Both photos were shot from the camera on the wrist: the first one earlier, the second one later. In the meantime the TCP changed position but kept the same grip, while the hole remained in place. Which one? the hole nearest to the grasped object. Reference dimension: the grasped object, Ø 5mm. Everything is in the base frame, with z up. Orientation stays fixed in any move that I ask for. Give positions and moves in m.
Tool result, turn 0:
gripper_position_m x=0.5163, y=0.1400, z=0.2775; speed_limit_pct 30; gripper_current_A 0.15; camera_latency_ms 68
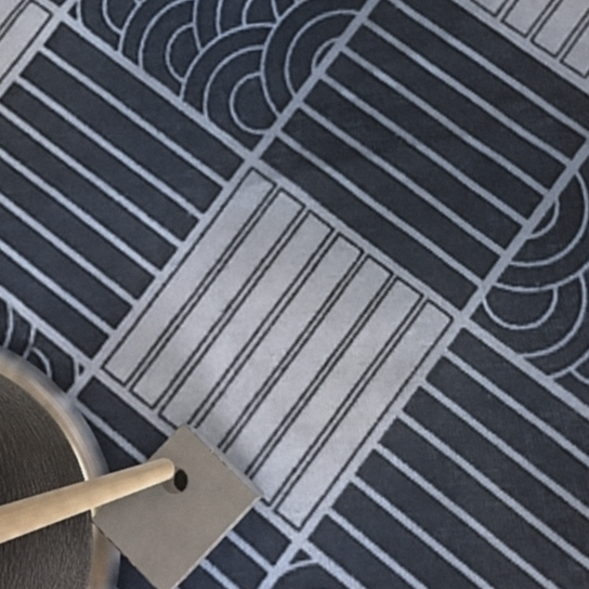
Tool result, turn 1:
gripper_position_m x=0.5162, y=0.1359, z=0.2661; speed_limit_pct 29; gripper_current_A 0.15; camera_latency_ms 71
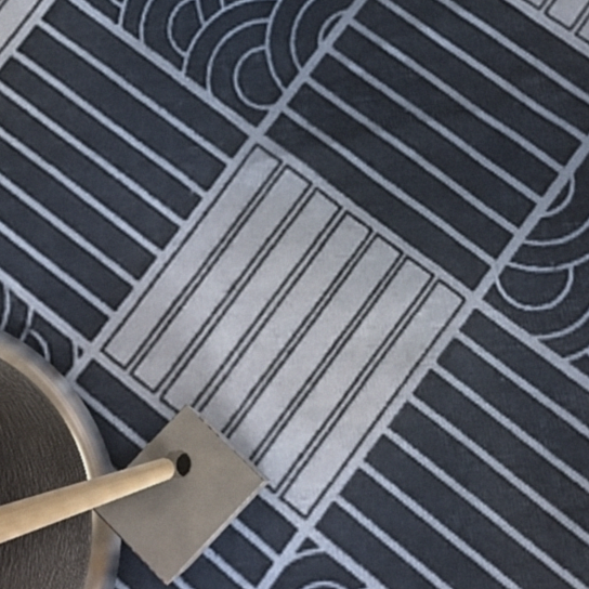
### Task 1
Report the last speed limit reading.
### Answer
29%
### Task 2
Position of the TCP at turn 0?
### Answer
x=0.5163, y=0.1400, z=0.2775
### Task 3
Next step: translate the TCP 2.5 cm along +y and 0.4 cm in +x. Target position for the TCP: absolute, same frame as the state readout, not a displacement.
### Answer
x=0.5202, y=0.1609, z=0.2661
